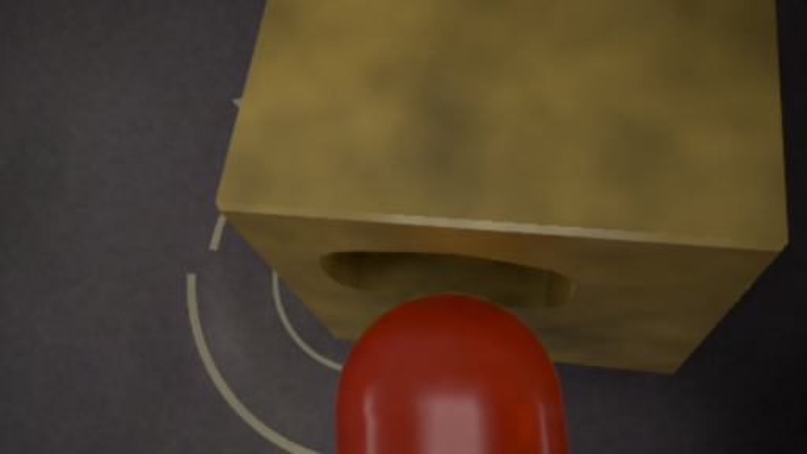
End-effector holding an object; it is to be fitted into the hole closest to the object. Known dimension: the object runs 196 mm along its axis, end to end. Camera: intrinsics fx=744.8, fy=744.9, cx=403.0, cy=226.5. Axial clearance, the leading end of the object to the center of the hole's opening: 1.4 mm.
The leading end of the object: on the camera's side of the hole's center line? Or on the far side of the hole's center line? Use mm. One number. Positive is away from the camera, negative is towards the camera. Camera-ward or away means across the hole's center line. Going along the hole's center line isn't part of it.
0

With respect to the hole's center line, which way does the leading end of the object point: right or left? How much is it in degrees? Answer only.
12° left

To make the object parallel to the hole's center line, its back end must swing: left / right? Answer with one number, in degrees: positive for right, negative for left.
-12

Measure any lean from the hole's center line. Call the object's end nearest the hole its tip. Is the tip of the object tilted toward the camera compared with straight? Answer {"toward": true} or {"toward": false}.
{"toward": true}

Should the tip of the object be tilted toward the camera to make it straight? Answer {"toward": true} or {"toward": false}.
{"toward": false}
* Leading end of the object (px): (439, 296)
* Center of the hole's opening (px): (444, 280)
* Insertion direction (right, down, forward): [0.14, -0.92, 0.37]
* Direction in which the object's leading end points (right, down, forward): [-0.06, -0.94, 0.35]
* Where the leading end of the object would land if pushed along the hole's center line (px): (441, 281)
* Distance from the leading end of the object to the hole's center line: 1 mm
